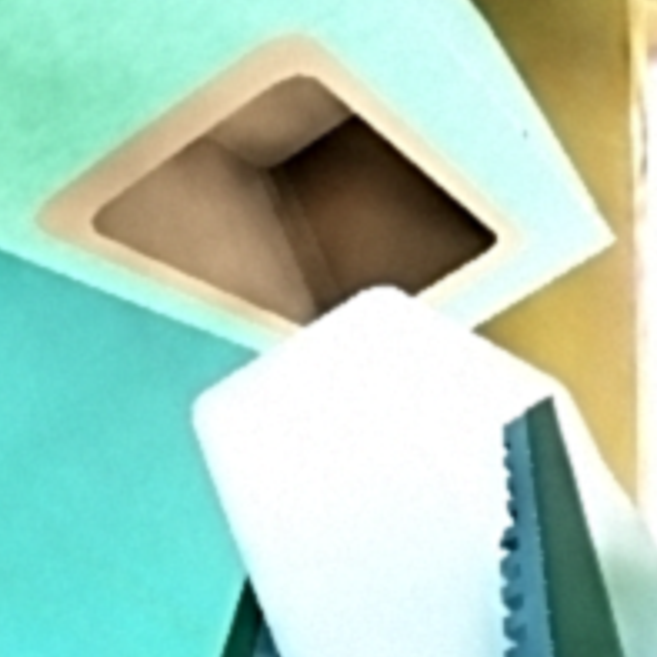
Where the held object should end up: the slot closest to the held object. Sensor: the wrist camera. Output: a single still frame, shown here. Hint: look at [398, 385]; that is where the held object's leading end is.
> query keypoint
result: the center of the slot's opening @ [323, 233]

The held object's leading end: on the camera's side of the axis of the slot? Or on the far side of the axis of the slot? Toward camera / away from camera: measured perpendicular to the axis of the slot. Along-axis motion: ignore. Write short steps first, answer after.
Leading end at [398, 385], slot at [323, 233]
Gap along the axis ≈ 21.9 mm
Pushed straight in, it lands at [332, 241]
Its miss has a component of 10.5 px away from the camera
Scale that way ≈ 3.67 px/mm
Offset = 10.5 / 3.67 = 2.9 mm
Final answer: far side
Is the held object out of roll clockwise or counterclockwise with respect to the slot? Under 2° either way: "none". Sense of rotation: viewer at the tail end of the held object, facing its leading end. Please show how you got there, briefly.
Across its leading end, its midline runs from [316, 434] to [484, 334]
Matched to the slot, that would run from [315, 434] to [485, 334]
So it's rolled about 1° counterclockwise
Final answer: none
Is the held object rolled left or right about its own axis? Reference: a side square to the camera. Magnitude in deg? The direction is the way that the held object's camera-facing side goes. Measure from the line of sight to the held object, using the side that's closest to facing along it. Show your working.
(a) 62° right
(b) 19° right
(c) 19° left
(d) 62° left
Across its leading end, its midline runs from [316, 434] to [484, 334]
Square to the camera, that would run from [304, 427] to [491, 343]
So it's rolled about 19° left
Final answer: c
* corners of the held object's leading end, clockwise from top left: [180, 395], [377, 270], [556, 376], [411, 460]
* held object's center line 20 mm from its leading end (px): [464, 532]
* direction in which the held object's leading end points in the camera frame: [-0.39, -0.82, 0.42]
